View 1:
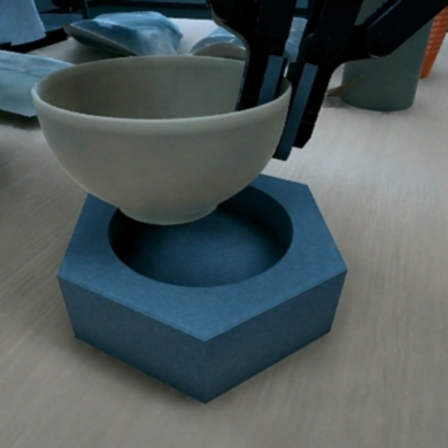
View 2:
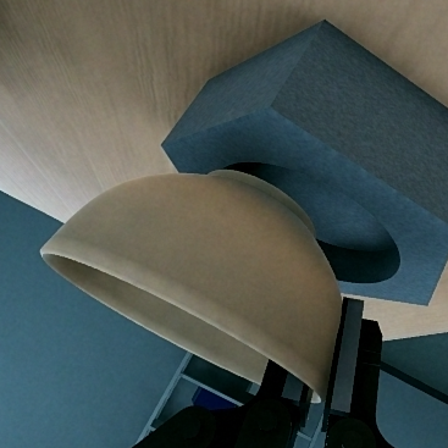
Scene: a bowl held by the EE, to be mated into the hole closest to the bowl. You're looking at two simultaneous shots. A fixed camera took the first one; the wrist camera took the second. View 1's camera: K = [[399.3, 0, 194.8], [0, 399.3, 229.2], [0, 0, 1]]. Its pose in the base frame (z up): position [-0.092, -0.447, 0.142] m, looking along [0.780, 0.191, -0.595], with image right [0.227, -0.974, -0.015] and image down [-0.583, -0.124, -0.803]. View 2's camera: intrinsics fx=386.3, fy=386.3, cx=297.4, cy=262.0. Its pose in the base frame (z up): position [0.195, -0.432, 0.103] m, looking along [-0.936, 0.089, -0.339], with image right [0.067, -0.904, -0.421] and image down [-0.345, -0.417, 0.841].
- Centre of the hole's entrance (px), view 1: (200,222)
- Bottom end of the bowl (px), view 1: (168,196)
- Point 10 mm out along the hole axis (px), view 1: (200,203)
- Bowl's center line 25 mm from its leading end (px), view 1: (166,146)
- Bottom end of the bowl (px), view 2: (258,214)
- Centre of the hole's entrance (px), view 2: (302,232)
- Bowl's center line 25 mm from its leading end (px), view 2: (227,267)
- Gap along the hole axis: 5.2 mm
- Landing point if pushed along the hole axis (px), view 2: (264,203)
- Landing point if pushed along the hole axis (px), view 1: (169,206)
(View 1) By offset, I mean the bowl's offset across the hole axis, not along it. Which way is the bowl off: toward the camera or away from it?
Away from the camera, 14.4 mm.
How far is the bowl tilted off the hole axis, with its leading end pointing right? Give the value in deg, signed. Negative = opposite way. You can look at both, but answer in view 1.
-1
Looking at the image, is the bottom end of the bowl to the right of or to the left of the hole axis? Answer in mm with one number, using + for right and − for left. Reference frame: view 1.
-14.0
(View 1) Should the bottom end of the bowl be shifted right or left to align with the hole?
Right
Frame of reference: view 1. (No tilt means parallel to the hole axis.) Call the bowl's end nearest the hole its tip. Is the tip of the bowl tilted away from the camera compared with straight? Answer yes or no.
no
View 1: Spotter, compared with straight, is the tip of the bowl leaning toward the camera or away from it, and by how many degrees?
Toward the camera, 3°
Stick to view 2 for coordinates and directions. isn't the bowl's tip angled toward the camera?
no
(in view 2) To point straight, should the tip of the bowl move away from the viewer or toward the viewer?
toward
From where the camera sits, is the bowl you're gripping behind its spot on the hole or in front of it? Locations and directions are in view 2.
In front
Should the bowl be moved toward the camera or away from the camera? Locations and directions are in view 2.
away from the camera
